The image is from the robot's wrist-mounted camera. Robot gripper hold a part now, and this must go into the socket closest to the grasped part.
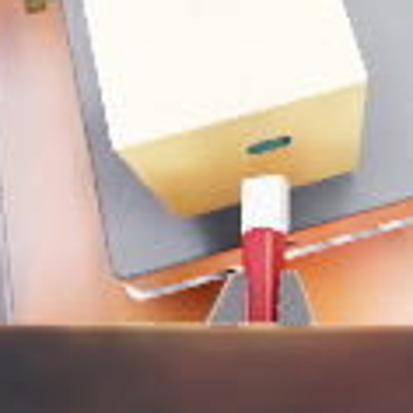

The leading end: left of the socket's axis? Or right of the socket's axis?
left

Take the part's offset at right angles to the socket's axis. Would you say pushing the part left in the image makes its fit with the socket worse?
Yes

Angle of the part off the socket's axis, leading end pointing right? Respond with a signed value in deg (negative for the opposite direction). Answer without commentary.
16

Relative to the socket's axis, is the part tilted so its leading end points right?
yes

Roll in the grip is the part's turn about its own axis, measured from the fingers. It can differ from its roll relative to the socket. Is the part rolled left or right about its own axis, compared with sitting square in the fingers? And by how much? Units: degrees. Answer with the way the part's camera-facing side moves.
Hard to tell from this view: somewhere between 29° left and 11° right. A closer look or another angle would help.

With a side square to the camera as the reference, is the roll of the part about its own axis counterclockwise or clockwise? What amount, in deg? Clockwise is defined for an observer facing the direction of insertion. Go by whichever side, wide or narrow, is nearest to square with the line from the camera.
Can't tell exactly from this view: somewhere between 13° counterclockwise and 53° counterclockwise. I'd look again from closer, or from another side.

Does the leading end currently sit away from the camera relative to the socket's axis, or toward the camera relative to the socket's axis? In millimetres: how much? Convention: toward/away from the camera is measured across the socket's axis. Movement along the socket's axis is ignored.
Hard to tell from this view: probably between 14.0 mm toward and 3.0 mm toward. I'd look again from closer, or from another side.

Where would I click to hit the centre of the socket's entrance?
(269, 145)

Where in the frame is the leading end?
(265, 179)

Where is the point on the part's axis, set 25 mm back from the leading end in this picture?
(263, 314)

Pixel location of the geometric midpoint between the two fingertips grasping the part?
(265, 292)

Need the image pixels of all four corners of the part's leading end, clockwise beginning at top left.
(243, 179), (280, 174), (288, 179), (251, 183)

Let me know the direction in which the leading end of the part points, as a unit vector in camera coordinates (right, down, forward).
[0.00, -0.92, 0.39]

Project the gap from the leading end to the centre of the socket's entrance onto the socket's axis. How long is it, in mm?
8.0 mm

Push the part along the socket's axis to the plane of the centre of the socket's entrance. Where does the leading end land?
(255, 140)

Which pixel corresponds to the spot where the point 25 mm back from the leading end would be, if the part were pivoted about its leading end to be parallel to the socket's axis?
(300, 309)
